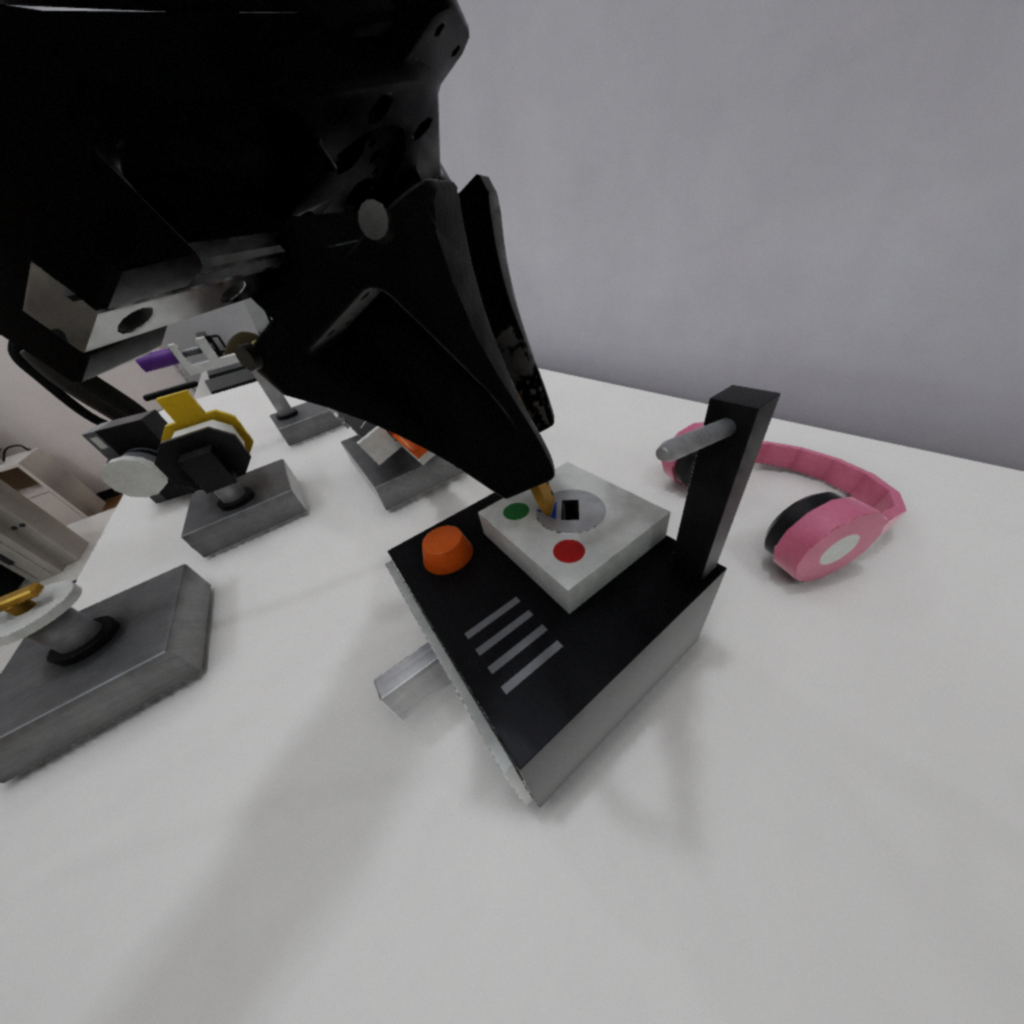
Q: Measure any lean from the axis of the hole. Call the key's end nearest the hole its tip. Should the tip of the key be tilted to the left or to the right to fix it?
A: The tip should be tilted to the left.
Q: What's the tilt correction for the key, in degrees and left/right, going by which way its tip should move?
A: 16° left
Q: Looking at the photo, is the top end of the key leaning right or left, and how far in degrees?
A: Left, 16°
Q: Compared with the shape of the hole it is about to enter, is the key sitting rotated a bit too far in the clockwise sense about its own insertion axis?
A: Yes
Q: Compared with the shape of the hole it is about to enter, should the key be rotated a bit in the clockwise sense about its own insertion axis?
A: No
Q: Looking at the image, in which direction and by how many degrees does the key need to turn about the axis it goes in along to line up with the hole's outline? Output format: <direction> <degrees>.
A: counterclockwise 9
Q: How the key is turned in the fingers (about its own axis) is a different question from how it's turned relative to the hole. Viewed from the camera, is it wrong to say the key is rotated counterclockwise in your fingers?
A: Yes
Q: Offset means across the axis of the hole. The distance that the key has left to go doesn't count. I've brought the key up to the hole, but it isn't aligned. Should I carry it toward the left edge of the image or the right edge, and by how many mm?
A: The right edge, 8.1 mm
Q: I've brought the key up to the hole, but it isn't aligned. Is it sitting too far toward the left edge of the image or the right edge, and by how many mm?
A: The left edge, 8.1 mm
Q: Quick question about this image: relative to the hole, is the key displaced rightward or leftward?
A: It's displaced leftward.
